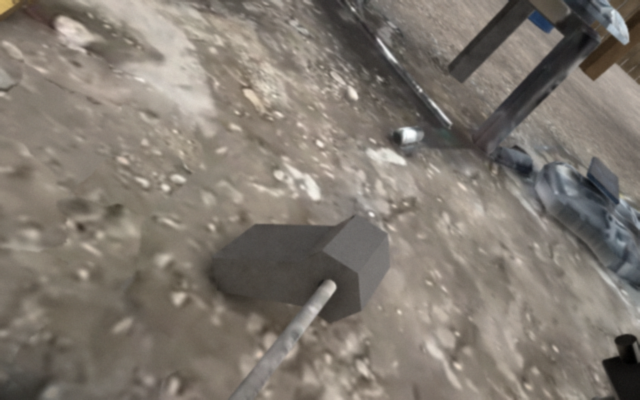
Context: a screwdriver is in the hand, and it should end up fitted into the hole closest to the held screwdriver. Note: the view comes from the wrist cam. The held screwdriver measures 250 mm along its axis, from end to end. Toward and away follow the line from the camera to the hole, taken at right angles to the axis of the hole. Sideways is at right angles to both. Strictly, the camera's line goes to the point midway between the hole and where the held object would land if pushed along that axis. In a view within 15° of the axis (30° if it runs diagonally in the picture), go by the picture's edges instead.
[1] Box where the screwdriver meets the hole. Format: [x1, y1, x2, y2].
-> [270, 220, 370, 320]
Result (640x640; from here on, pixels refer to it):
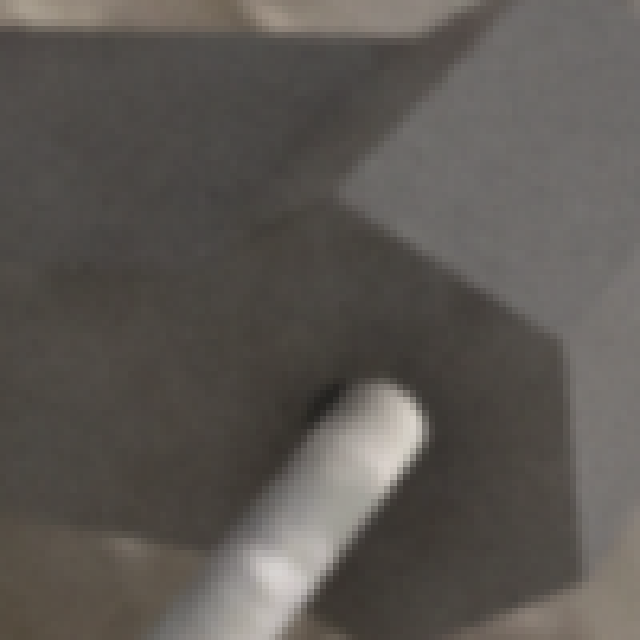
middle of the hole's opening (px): [360, 436]
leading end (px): [381, 422]
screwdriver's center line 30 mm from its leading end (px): [243, 592]
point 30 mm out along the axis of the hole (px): [221, 606]
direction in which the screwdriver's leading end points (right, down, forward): [0.39, -0.33, 0.86]
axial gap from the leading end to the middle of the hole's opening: 3 mm
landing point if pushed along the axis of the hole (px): [395, 405]
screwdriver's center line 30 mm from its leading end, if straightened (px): [242, 594]
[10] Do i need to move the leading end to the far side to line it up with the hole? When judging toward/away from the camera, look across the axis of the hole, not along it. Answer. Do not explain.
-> yes
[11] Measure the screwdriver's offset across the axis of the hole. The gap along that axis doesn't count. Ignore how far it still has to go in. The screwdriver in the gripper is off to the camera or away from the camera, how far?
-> To the camera, 5 mm.
